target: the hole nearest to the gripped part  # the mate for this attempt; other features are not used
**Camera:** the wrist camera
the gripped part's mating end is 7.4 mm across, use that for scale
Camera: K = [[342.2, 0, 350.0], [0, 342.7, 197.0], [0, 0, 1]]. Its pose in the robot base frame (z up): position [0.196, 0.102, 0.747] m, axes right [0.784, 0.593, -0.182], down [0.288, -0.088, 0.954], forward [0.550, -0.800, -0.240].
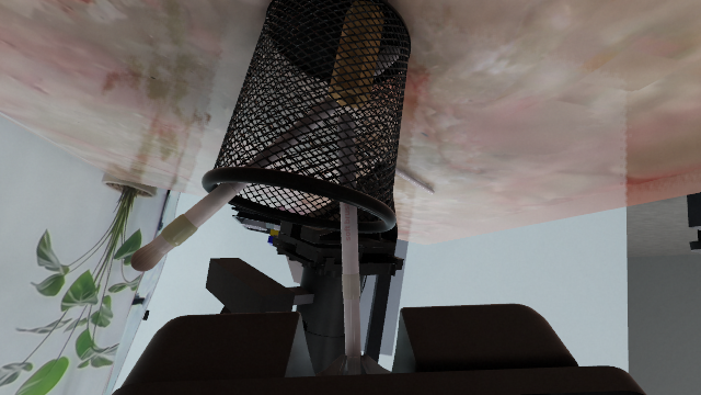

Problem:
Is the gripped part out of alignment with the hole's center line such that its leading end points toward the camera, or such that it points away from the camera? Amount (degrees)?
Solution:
Toward, 14°
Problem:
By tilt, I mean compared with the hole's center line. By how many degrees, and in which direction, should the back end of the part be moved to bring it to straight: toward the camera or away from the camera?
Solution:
14°, toward the camera
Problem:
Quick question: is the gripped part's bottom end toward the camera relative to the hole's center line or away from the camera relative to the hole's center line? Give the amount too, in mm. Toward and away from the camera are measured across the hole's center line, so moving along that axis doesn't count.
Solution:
Toward, 2 mm
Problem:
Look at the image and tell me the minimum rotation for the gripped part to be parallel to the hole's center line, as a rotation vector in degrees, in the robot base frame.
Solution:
[-5, -19, 0]
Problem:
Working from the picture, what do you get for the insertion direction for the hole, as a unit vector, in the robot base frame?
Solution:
[0.00, 0.00, -1.00]
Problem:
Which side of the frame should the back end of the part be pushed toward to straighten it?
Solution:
Left
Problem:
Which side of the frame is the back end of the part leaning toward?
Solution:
Right
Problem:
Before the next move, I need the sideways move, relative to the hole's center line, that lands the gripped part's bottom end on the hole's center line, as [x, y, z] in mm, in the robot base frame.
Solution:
[0.7, -1.7, 0.0]
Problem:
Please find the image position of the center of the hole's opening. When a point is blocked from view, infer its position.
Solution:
(348, 98)
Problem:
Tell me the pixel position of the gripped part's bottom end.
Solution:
(345, 114)
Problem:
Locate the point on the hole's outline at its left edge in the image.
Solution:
(338, 95)
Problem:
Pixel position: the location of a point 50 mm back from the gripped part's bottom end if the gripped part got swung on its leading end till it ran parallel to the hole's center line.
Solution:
(321, 228)
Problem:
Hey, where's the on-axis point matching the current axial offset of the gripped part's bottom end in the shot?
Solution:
(344, 116)
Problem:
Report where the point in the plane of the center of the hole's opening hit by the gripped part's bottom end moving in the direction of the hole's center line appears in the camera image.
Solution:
(349, 96)
